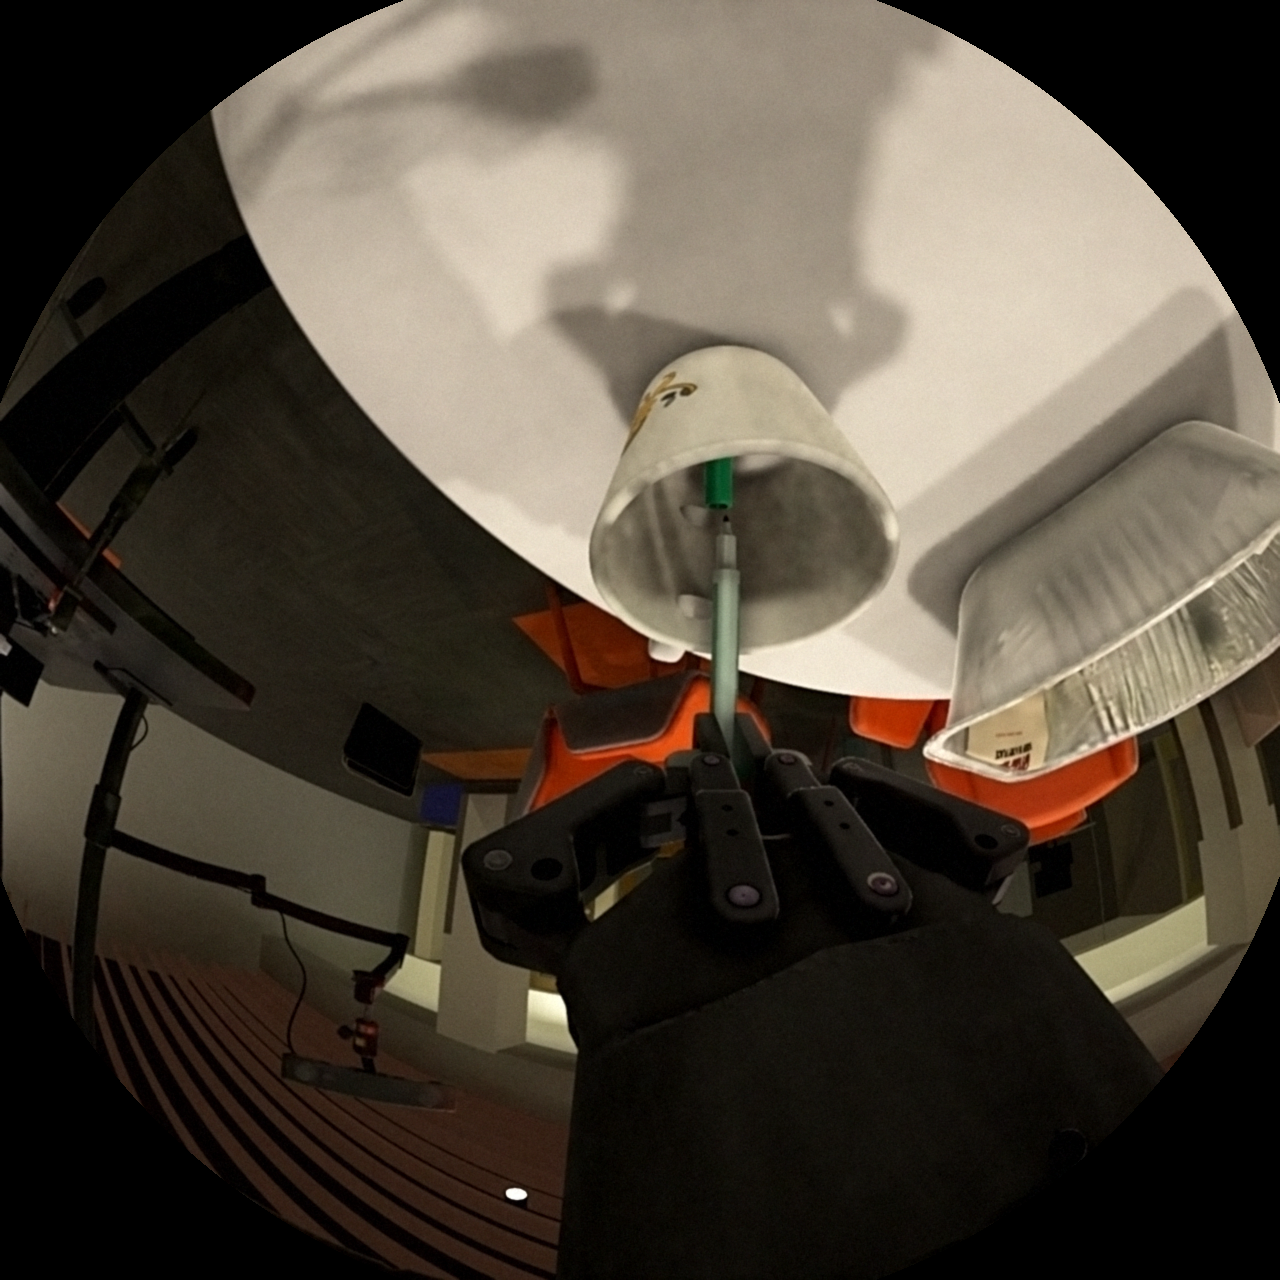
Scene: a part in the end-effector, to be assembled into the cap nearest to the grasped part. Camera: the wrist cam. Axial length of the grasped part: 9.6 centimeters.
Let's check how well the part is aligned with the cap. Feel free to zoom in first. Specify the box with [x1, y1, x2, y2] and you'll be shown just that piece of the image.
[650, 470, 760, 580]
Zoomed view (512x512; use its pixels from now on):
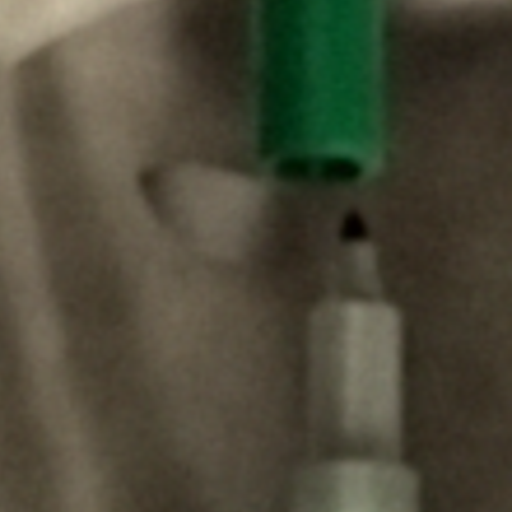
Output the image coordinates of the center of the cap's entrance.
(317, 168)
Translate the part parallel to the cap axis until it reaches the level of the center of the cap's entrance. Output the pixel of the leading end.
(354, 177)
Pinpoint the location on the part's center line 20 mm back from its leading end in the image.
(354, 453)
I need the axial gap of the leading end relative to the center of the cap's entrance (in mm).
2.8 mm
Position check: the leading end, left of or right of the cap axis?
Right
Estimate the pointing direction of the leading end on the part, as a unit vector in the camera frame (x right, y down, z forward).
[0.03, -1.00, 0.02]
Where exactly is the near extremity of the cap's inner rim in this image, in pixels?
(317, 155)
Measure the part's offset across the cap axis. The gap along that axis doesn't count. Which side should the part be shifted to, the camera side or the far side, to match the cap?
The camera side, 2.6 mm.
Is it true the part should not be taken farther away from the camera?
Yes
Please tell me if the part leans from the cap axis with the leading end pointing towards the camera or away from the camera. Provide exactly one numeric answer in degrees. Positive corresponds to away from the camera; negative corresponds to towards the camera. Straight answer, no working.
+1
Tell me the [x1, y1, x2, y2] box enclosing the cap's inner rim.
[273, 155, 363, 180]
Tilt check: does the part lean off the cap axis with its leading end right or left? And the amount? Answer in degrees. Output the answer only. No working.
0°
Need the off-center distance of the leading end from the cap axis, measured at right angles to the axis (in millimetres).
3.9 mm
